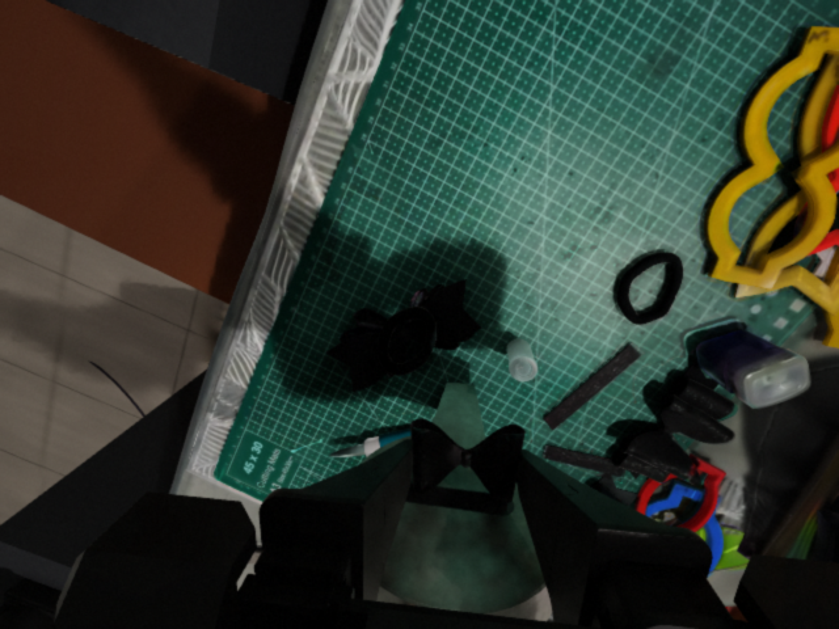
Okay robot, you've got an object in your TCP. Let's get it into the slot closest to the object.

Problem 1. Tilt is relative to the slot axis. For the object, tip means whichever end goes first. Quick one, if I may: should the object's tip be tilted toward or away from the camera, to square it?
Away

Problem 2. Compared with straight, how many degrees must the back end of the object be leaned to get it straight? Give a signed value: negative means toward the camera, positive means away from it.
-4°

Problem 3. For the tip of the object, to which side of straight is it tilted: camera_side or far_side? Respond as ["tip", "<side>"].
["tip", "camera_side"]

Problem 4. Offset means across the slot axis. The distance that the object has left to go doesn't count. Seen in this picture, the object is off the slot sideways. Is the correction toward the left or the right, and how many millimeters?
Toward the left, 4 mm
